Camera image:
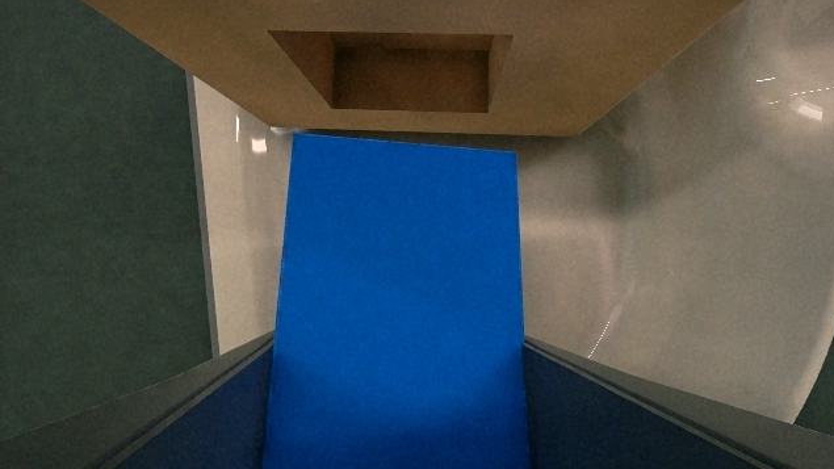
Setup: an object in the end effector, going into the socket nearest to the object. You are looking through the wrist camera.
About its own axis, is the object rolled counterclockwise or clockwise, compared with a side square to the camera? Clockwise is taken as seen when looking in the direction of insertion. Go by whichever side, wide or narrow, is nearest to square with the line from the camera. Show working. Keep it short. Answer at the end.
Across its leading end, its midline runs from (304, 175) to (484, 188)
Square to the camera, that would run from (305, 178) to (486, 185)
So it's rolled about 6° clockwise
So: Clockwise
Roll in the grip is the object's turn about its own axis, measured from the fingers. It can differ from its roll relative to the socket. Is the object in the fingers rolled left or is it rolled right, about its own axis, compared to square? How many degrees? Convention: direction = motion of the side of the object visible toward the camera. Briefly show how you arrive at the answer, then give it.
Across its leading end, its midline runs from (304, 175) to (484, 188)
Square in the fingers, that would run from (304, 176) to (485, 186)
So it's rolled about 3° right
So: 3° right
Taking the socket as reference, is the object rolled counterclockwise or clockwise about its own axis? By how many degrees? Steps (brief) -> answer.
Across its leading end, its midline runs from (304, 175) to (484, 188)
Matched to the socket, that would run from (308, 182) to (488, 181)
So it's rolled about 12° clockwise
So: 12° clockwise
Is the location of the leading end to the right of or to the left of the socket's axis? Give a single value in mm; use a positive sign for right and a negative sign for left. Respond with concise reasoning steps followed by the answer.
Leading end at (397, 181), socket at (400, 80)
Gap along the axis ≈ 23.3 mm
Pushed straight in, it lands at (401, 87)
Its miss has a component of 1.2 px right
Scale that way ≈ 4.16 px/mm
Offset = 1.2 / 4.16 = 0.3 mm
So: 0.3
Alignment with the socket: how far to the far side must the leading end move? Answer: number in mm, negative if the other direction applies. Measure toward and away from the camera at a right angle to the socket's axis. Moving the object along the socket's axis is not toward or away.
-4.5
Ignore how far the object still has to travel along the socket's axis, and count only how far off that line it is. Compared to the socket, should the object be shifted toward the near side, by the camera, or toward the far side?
Toward the near side, 4.5 mm.
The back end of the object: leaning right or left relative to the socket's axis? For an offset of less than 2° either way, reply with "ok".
ok
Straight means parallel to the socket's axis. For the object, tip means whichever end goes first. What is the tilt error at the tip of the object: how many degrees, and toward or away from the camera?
12° away from the camera
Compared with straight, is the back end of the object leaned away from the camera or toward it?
Toward the camera
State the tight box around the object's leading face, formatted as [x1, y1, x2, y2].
[292, 132, 518, 212]
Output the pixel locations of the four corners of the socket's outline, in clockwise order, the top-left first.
(266, 30), (513, 34), (487, 113), (331, 108)
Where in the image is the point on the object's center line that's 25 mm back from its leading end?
(394, 284)
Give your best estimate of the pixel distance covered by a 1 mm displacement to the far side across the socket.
1.6
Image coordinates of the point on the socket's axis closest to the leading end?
(396, 179)
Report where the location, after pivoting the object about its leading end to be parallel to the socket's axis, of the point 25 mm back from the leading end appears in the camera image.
(392, 284)
